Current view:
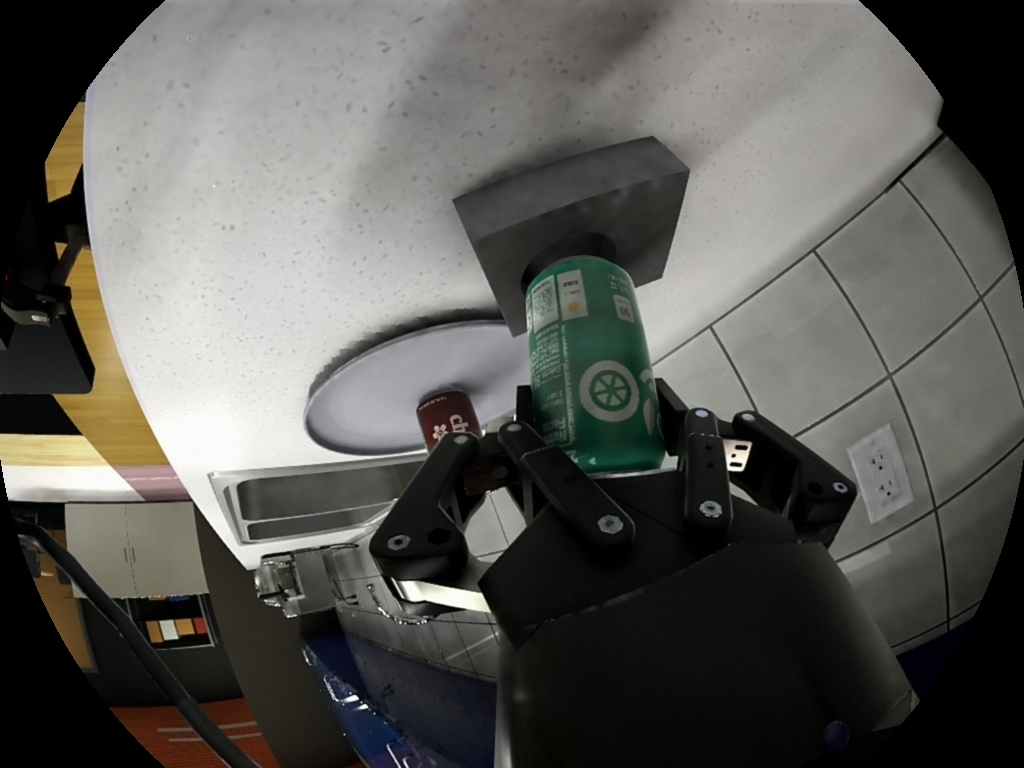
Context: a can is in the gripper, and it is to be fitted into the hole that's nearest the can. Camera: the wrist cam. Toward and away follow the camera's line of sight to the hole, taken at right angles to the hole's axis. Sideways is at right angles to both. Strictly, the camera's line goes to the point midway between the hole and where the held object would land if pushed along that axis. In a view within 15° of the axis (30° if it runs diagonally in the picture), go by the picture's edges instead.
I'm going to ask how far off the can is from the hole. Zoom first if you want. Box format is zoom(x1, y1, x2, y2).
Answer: zoom(420, 200, 800, 580)
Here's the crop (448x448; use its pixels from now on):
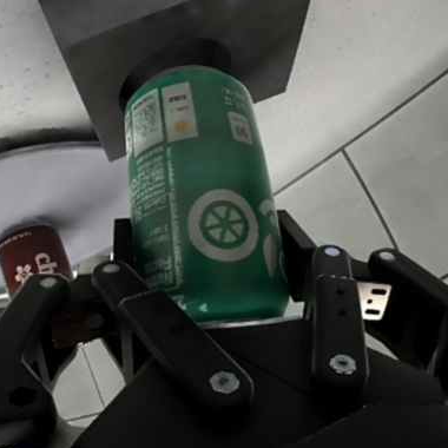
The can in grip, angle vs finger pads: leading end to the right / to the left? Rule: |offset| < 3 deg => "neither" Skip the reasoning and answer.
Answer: neither
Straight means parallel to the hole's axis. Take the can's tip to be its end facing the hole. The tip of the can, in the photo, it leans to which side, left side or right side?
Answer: right
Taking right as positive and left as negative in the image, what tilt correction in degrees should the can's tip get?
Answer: -17°
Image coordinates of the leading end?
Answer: [186, 98]
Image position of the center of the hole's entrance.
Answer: [176, 83]
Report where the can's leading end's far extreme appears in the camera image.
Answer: [199, 124]
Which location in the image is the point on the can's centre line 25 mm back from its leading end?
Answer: [193, 144]
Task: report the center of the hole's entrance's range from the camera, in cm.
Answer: 20.0 cm
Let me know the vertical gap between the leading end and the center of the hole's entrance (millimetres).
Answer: 10
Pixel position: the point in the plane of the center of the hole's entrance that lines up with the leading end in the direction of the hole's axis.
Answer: [177, 83]
